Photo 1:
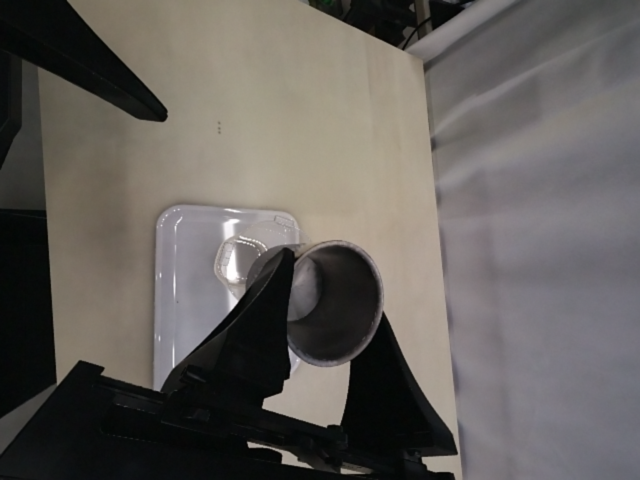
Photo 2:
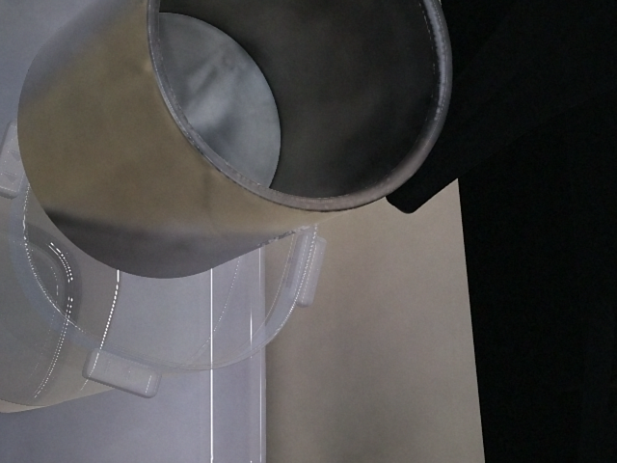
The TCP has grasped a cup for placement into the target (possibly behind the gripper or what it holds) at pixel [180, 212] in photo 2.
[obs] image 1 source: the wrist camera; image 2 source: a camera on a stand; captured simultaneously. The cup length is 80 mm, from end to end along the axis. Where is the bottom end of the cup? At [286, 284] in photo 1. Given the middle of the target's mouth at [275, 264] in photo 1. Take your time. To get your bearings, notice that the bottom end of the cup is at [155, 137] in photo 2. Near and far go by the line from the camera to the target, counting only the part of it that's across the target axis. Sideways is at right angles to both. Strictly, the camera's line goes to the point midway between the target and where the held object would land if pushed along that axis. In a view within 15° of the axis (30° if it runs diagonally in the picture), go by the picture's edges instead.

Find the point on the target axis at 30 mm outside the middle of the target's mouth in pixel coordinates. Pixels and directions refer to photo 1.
[288, 266]

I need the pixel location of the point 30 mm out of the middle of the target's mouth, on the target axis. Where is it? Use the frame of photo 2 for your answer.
[232, 187]

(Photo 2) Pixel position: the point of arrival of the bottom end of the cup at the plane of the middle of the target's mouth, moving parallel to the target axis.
[148, 141]

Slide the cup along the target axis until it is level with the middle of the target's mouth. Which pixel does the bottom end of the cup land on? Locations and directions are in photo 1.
[285, 284]

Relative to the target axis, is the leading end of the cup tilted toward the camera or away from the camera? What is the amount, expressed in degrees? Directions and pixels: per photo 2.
0°

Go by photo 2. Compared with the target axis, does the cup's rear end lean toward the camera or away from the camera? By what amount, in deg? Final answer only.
0°

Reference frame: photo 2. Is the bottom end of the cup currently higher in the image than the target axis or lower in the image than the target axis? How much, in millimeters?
Higher, 19.0 mm

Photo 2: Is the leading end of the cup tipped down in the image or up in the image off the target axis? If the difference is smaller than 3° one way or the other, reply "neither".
neither

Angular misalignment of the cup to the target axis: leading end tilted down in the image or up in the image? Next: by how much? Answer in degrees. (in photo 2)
Down, 1°

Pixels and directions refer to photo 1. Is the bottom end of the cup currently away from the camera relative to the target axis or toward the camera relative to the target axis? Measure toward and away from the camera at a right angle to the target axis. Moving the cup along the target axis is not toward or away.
Away
